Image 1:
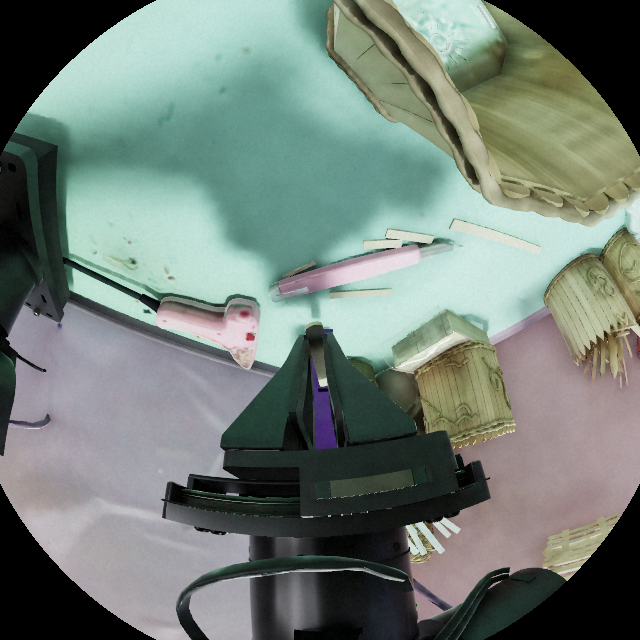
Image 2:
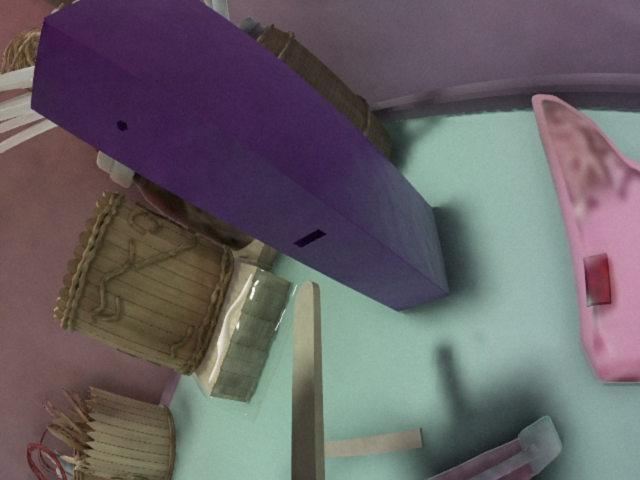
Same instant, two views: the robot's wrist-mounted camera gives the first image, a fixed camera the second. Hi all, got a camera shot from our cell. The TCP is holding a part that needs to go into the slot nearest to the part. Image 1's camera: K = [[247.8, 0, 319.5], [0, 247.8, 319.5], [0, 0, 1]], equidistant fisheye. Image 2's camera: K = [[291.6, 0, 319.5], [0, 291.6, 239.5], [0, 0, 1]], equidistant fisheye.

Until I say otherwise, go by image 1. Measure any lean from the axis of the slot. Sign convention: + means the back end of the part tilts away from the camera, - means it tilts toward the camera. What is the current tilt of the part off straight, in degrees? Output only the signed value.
-6
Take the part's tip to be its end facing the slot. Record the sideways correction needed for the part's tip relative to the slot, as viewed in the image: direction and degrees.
Left, 7°
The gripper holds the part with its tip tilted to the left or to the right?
The tip is tilted to the right.
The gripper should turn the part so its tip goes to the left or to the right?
So the tip goes to the left.
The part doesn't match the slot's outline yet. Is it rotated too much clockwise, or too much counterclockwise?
It's rotated too much counterclockwise.
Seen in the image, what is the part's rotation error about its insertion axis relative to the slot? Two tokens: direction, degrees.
anticlockwise 13
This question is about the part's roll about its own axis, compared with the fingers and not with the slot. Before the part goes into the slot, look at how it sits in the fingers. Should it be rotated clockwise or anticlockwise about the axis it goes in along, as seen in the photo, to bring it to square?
It should be rotated clockwise.
